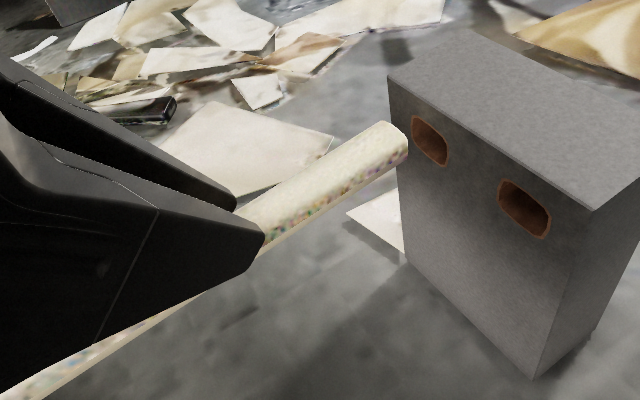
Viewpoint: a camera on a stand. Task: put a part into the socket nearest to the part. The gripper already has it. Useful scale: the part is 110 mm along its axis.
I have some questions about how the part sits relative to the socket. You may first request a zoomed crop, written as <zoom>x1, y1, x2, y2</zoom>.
<zoom>240, 0, 450, 210</zoom>
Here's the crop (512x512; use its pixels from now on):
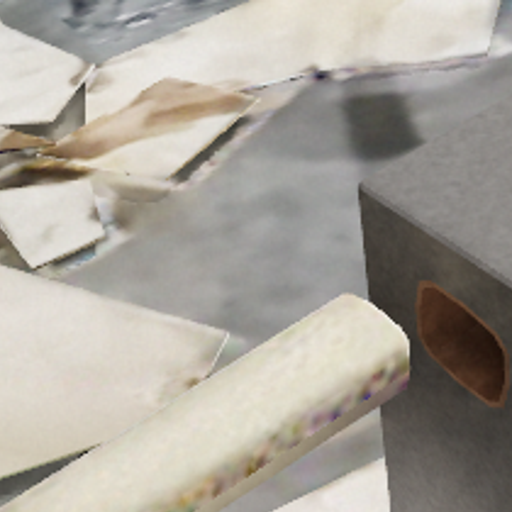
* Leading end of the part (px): (384, 334)
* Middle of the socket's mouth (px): (461, 344)
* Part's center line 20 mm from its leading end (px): (233, 431)
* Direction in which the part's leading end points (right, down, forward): [0.81, -0.53, 0.25]
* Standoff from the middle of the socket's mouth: 9.3 mm
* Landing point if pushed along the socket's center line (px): (451, 293)
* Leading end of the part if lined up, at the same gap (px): (396, 385)
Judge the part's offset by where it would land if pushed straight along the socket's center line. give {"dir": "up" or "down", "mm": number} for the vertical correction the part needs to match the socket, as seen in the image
{"dir": "down", "mm": 5.4}
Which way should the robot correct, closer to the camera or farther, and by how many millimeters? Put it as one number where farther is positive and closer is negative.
+4.3 mm
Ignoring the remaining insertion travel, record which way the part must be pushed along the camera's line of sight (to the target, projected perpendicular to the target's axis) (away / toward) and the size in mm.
Away, 4.3 mm
